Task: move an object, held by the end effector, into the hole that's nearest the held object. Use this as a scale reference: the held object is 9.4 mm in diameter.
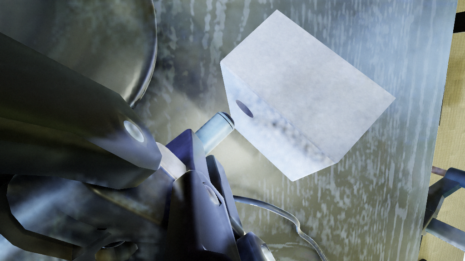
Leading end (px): (229, 117)
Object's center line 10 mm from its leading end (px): (211, 134)
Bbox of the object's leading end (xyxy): [222, 108, 237, 125]
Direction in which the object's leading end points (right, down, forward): [0.71, -0.67, 0.21]
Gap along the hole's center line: 7.5 mm
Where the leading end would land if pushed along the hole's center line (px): (243, 103)
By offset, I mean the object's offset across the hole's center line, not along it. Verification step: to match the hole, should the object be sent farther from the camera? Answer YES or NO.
YES
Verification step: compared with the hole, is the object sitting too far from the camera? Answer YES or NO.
NO
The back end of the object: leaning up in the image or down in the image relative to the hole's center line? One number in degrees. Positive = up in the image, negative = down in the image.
1.3
